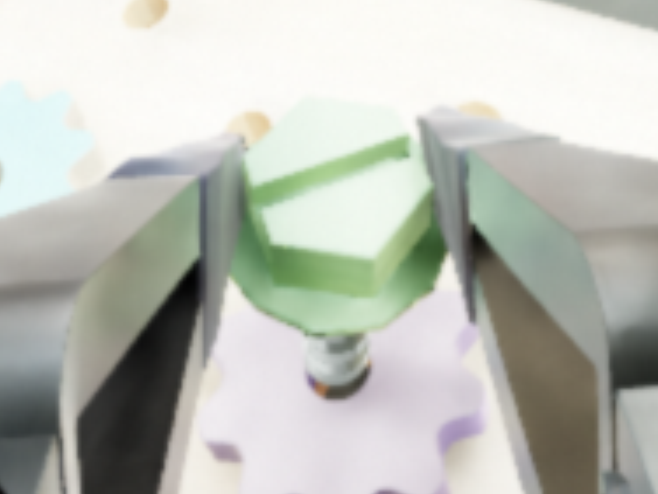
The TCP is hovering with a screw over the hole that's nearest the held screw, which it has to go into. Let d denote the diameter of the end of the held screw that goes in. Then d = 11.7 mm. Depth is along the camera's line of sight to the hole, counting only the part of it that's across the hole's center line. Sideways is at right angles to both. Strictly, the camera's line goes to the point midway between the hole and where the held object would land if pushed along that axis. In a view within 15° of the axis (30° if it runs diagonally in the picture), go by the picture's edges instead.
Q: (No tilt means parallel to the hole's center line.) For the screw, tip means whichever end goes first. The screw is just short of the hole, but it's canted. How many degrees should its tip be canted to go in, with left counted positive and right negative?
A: -10°
